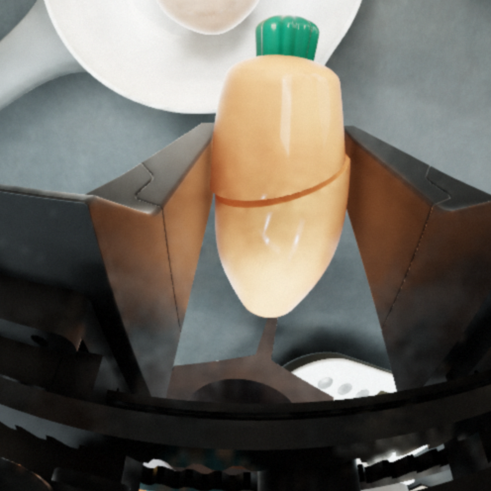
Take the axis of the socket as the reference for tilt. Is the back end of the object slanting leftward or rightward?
It slants leftward.
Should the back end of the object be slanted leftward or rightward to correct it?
It should be slanted rightward.
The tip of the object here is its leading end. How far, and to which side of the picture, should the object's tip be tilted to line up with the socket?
2° to the left
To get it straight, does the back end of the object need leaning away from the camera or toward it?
Toward the camera
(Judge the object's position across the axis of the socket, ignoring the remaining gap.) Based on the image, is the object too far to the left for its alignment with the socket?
No
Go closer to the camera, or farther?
Closer.
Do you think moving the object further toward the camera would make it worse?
No
